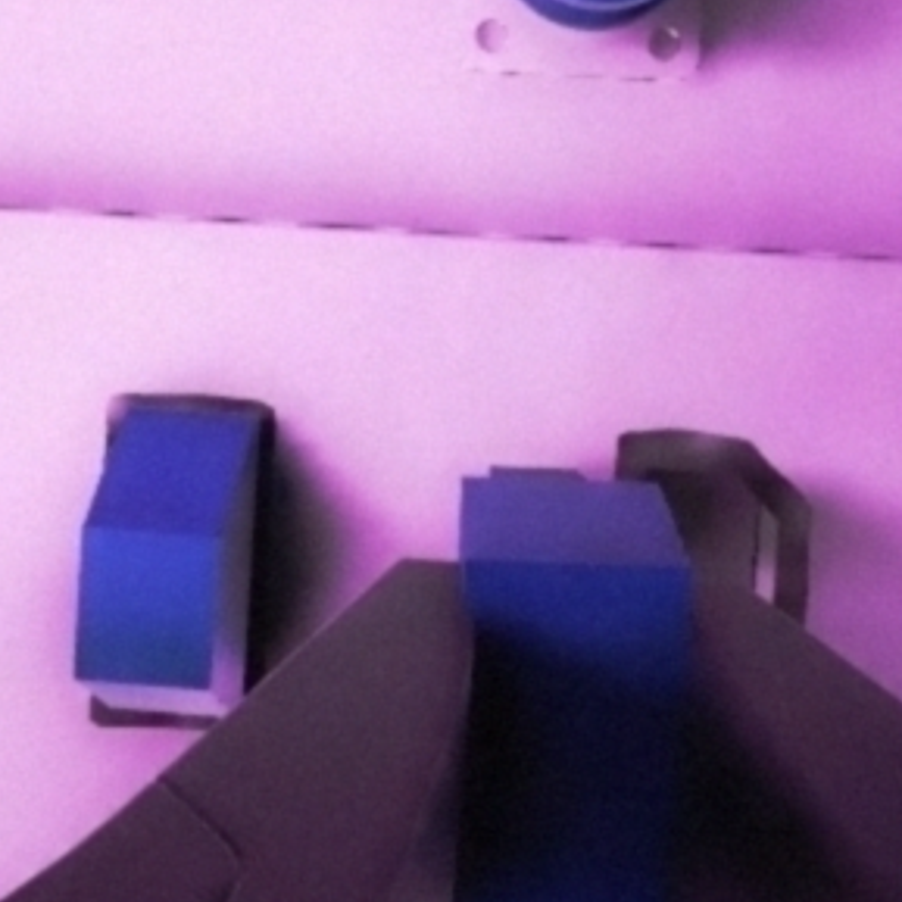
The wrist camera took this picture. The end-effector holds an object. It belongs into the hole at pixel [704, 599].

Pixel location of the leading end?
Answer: (542, 589)

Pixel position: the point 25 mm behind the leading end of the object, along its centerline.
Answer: (566, 741)

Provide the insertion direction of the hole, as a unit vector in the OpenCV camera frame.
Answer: [0.06, -0.07, 1.00]

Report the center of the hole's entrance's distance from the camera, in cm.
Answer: 13.8 cm

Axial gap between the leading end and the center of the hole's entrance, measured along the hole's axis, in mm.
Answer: Unclear from nearly end-on: probably 3 to 17 mm. A side view would settle it.

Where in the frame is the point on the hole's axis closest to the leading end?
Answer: (718, 625)

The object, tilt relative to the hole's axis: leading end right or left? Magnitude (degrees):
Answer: left, 1 degree

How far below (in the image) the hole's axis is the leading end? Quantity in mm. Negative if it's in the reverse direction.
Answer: -2.2

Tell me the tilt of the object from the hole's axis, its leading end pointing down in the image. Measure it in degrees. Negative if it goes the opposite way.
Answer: -7

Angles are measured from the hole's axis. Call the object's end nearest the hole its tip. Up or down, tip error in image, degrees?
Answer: Up 7°

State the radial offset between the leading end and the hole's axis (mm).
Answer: 11.8 mm
